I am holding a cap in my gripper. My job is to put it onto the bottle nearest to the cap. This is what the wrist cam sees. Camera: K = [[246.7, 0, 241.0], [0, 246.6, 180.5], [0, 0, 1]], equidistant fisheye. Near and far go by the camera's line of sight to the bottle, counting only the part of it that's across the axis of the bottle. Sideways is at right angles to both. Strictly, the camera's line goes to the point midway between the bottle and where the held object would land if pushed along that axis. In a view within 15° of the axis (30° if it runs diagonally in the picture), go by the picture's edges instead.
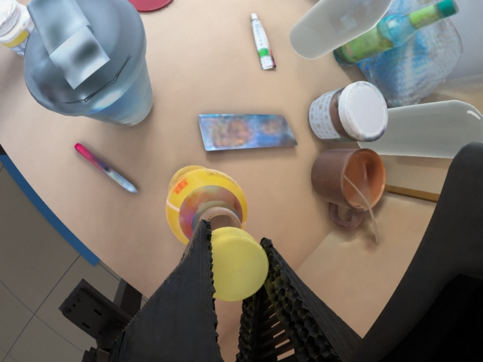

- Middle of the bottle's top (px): [221, 232]
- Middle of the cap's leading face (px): [227, 258]
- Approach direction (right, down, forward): [-0.28, -0.10, 0.96]
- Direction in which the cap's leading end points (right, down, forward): [-0.24, -0.02, 0.97]
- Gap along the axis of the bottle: 34.9 mm
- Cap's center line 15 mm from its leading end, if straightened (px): [235, 272]
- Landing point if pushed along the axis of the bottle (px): [214, 235]
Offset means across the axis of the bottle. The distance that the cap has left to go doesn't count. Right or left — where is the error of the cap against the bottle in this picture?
Left
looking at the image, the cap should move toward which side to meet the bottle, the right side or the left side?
the right side
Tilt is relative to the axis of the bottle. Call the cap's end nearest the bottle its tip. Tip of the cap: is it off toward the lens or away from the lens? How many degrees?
Away from the lens, 5°
